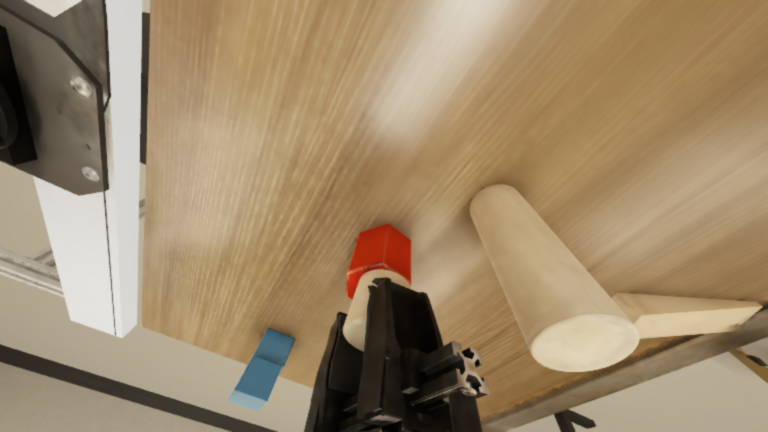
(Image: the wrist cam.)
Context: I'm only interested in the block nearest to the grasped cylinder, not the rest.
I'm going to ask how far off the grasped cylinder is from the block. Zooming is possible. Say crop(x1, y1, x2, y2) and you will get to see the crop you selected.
crop(320, 170, 500, 350)
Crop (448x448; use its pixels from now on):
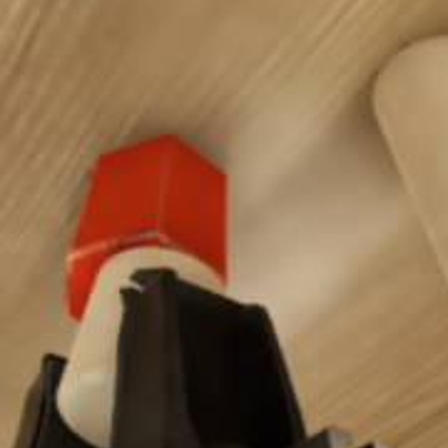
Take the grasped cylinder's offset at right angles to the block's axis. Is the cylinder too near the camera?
Yes
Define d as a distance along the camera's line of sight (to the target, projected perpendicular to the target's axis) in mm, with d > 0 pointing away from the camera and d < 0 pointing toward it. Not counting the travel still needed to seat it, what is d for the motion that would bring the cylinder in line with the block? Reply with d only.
9
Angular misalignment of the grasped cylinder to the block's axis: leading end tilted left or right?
Right
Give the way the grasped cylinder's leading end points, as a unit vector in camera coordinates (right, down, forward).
[0.18, -0.54, 0.82]
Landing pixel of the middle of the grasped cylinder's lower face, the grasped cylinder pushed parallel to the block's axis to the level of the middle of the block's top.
(163, 273)
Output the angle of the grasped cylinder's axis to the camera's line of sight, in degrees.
51°
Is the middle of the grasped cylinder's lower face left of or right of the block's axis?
Right
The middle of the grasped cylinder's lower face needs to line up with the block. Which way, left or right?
Left
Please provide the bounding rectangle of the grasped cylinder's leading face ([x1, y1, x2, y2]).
[97, 245, 228, 337]
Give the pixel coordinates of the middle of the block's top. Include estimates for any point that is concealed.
(142, 298)
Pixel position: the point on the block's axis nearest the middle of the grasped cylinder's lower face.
(139, 318)
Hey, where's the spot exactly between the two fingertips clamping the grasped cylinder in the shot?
(142, 328)
